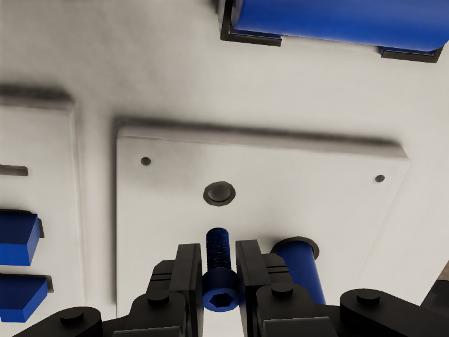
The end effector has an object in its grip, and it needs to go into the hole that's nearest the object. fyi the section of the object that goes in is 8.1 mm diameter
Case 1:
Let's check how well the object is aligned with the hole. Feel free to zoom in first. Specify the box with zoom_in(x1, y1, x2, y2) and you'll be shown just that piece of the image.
zoom_in(160, 130, 310, 280)
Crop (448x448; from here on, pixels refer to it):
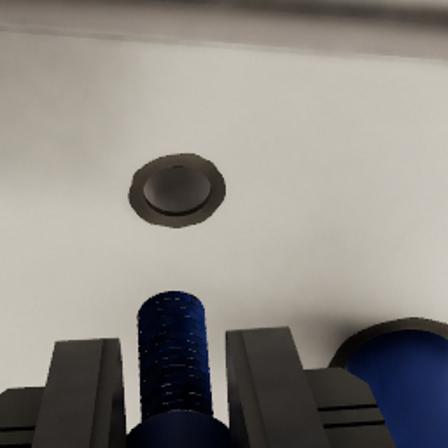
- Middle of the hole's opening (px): (177, 191)
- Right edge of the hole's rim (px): (211, 189)
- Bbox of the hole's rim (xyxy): [143, 165, 211, 216]
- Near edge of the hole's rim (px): (175, 165)
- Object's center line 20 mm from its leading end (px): (178, 444)
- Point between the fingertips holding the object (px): (178, 446)
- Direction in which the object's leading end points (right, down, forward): [-0.06, -0.62, 0.78]
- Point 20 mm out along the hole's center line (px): (185, 302)
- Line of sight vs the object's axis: 46°
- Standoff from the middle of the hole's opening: 19.9 mm
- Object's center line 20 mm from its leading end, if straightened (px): (179, 445)
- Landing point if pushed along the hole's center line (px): (163, 201)
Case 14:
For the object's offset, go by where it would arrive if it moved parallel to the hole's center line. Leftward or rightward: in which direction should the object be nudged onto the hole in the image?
Rightward
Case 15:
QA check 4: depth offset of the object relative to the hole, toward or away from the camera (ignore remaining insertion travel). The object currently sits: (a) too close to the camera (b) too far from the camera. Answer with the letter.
b
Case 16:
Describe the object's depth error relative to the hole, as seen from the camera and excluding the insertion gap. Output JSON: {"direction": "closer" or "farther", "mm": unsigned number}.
{"direction": "farther", "mm": 1.6}
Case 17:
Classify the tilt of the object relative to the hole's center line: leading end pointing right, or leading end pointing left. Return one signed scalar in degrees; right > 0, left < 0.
0
